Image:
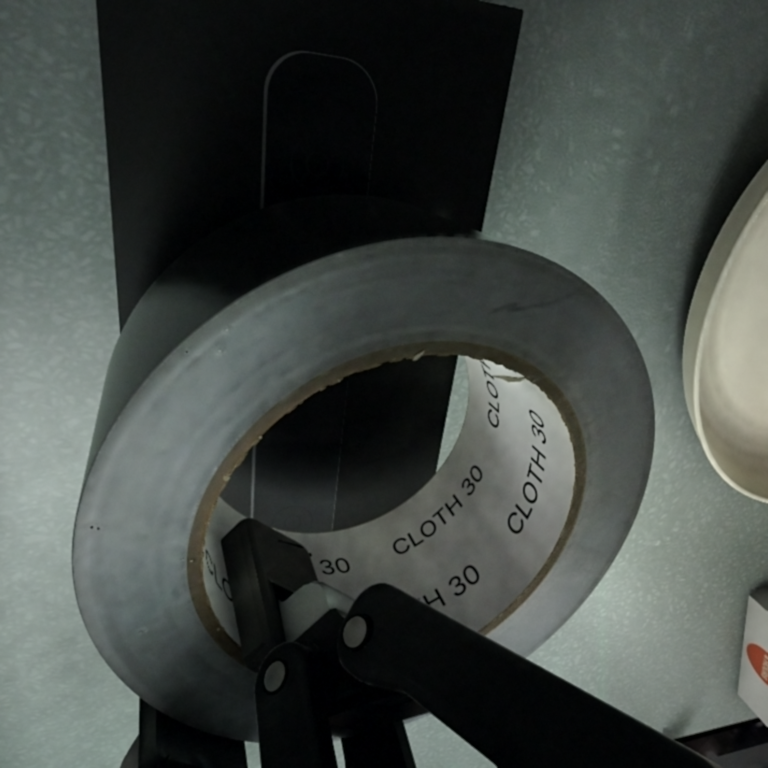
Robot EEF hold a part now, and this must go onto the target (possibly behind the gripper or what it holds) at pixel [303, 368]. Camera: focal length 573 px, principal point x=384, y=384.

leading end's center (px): x=340, y=417
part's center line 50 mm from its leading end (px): x=407, y=537
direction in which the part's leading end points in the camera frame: [-0.33, -0.42, 0.85]
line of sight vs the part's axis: 33 degrees
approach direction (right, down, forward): [-0.26, -0.43, 0.86]
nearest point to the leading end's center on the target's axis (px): x=316, y=406
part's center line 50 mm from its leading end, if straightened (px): x=390, y=541
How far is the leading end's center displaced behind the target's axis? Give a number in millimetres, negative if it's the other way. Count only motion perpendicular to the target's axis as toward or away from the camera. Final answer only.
6
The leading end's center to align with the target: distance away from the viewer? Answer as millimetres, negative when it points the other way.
-6
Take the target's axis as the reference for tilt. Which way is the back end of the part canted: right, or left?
It's canted right.
